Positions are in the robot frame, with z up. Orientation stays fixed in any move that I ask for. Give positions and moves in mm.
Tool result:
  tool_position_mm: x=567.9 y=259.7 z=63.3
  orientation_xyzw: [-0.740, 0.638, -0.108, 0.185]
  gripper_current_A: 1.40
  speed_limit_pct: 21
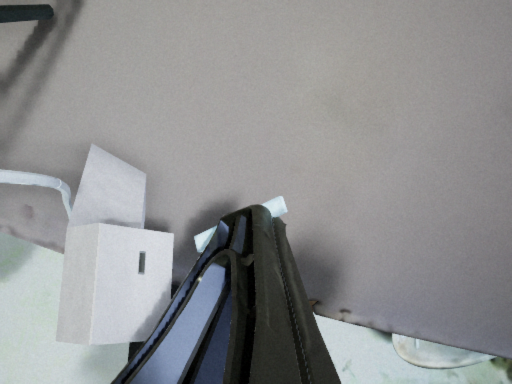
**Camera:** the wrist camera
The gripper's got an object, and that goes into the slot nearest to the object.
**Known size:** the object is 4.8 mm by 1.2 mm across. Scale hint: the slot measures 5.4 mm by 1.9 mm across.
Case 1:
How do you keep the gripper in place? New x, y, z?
x=567.9 y=259.7 z=63.3
